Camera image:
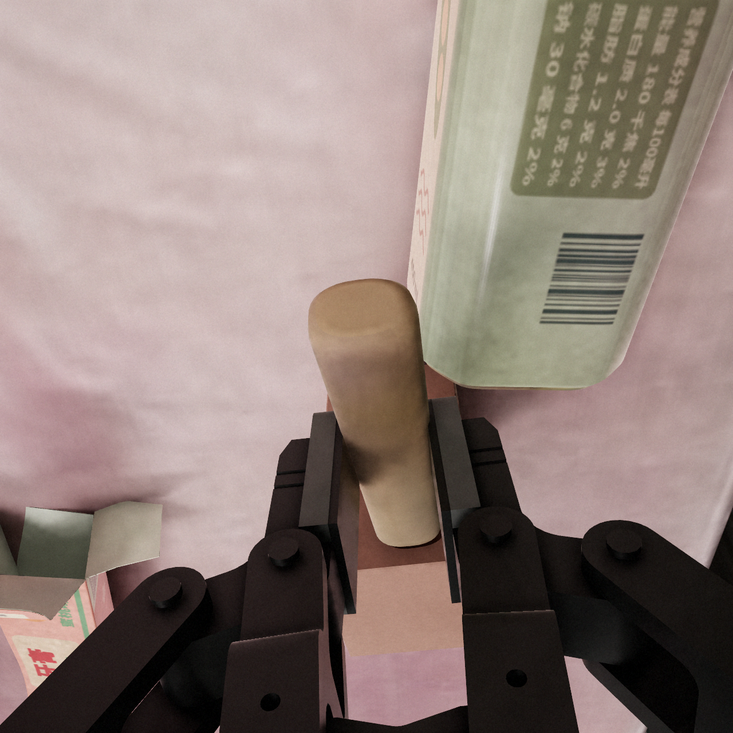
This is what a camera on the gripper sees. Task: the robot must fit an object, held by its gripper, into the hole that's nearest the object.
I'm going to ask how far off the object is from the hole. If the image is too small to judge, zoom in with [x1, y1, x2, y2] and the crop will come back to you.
[190, 290, 630, 730]
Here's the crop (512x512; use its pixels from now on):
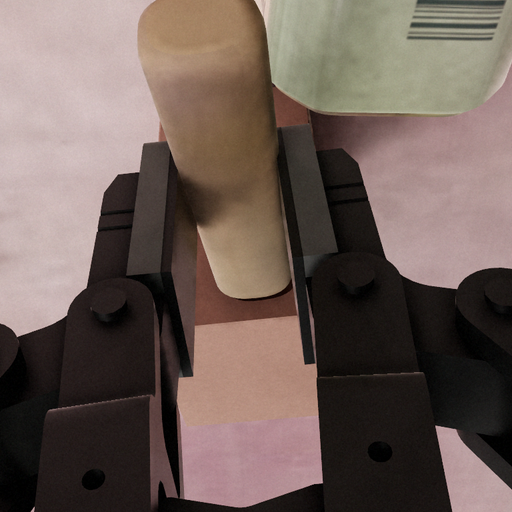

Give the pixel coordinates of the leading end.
(253, 271)

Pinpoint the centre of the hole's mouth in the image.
(260, 276)

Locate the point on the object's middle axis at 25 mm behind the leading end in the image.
(244, 232)

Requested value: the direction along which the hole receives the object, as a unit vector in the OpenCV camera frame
[0.19, 0.72, 0.66]

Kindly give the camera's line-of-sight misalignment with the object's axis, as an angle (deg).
19.3

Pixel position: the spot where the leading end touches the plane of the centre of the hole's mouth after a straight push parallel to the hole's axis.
(264, 312)

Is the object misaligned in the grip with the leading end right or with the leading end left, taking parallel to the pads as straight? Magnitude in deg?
0.1° right

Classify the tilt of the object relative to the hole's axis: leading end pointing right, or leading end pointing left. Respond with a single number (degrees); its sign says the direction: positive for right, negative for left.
-0.9

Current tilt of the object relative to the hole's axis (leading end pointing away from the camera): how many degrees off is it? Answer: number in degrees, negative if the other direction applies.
17.0

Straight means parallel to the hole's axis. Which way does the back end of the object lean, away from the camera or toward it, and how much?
Toward the camera, 17.0 degrees.

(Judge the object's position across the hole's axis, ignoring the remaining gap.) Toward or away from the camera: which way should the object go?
Away from the camera

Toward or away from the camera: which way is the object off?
Toward the camera
